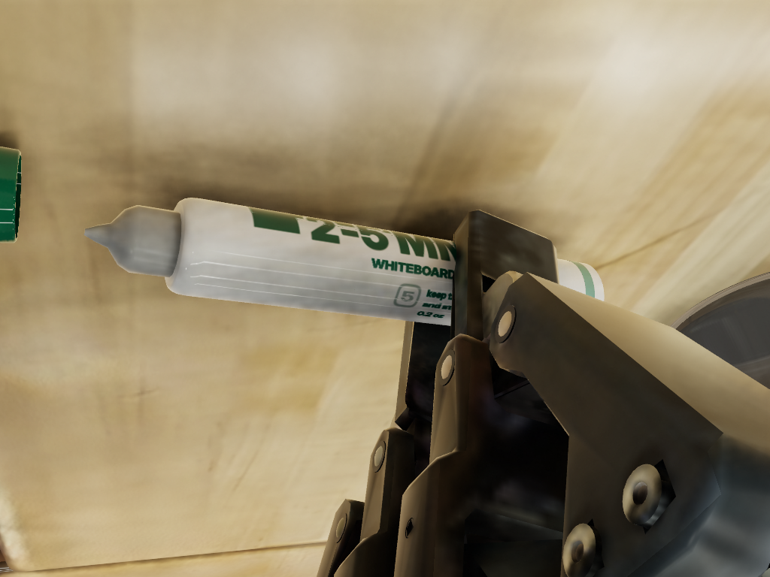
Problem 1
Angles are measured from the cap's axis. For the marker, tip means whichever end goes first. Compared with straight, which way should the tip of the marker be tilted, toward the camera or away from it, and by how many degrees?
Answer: Away from the camera, 4°
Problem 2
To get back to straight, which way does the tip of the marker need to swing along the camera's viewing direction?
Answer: Away from the camera
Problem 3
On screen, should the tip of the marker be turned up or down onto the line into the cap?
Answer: down
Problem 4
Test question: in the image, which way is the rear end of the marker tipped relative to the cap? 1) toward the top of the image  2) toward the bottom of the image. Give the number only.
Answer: 2
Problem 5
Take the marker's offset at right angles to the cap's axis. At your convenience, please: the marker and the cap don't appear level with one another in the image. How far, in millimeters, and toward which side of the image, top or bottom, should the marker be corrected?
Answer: Toward the top, 5.0 mm
